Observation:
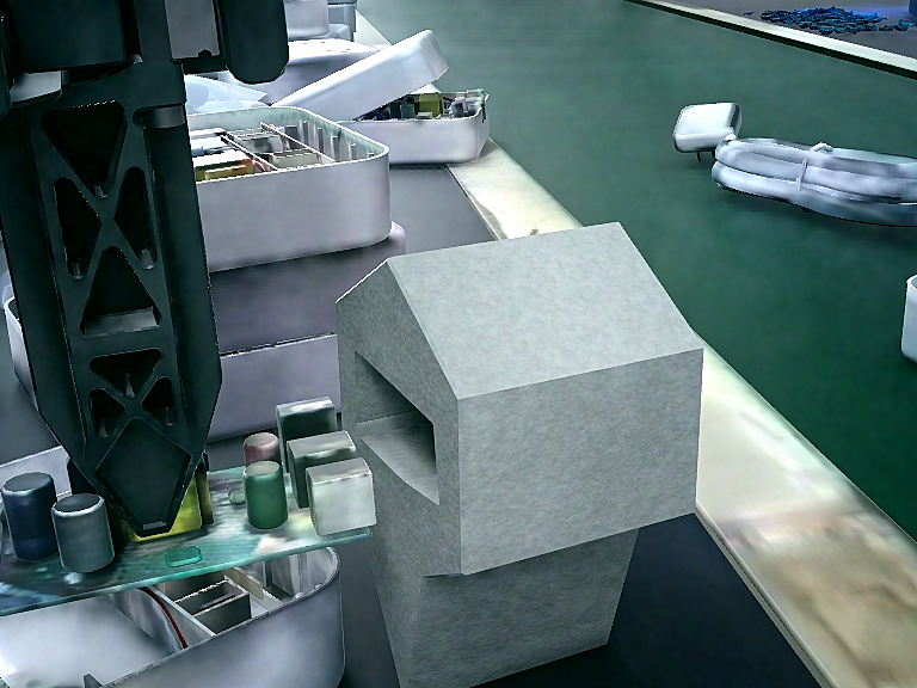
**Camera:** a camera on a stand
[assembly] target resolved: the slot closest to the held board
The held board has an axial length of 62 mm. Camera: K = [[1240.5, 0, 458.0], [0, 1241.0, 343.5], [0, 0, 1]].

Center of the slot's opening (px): x=393, y=427
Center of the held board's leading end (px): x=354, y=464
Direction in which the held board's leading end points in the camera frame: [0.95, -0.16, 0.25]
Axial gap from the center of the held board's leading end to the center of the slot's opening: 0.94 cm
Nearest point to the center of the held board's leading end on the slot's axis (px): x=346, y=437
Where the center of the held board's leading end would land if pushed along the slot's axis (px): x=401, y=454
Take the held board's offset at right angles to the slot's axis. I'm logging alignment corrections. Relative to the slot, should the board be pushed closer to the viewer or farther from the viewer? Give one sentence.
It should be pushed farther from the viewer.
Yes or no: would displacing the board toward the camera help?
No
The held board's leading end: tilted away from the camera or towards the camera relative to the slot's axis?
Towards
